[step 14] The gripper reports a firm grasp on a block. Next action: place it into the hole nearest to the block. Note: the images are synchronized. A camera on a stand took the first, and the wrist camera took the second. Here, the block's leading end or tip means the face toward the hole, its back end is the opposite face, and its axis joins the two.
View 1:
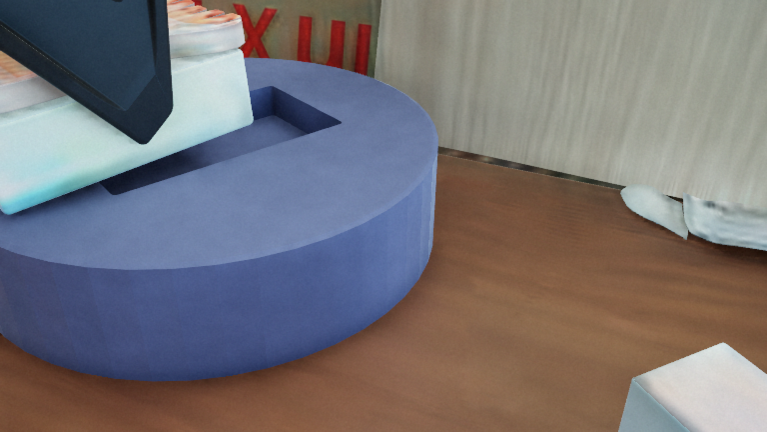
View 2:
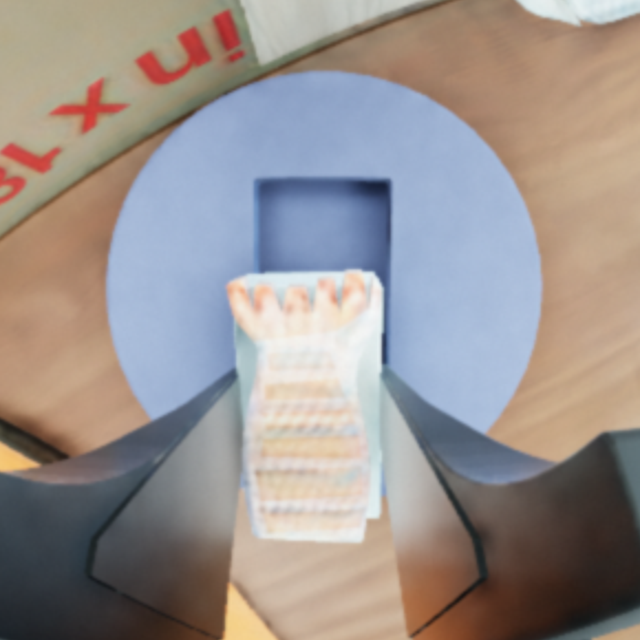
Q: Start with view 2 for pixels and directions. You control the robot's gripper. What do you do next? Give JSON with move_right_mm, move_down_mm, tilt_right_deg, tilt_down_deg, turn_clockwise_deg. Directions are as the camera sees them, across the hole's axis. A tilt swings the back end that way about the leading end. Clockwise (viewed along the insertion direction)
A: {"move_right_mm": 3.1, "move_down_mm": -25.3, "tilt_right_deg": 0, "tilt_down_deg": -4, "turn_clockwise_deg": 1}

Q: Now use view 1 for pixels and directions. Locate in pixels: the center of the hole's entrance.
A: (205, 131)

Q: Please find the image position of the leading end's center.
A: (114, 142)

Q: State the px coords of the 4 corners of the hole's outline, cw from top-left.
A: (57, 141), (271, 85), (343, 122), (113, 196)

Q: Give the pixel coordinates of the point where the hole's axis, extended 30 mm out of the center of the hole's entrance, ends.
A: (191, 29)

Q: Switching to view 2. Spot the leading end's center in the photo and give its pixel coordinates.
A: (313, 385)

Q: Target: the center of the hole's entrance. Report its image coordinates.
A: (322, 298)

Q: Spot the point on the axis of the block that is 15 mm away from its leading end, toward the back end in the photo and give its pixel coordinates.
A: (311, 404)

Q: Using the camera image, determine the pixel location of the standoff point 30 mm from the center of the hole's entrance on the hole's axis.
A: (319, 314)

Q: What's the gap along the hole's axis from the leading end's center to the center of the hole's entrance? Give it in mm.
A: 3.0 mm

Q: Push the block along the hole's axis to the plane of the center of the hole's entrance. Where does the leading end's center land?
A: (313, 382)

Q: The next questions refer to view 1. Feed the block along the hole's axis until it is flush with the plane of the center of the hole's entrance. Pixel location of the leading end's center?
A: (116, 152)

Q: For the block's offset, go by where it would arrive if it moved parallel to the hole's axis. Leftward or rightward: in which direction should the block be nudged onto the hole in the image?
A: Rightward
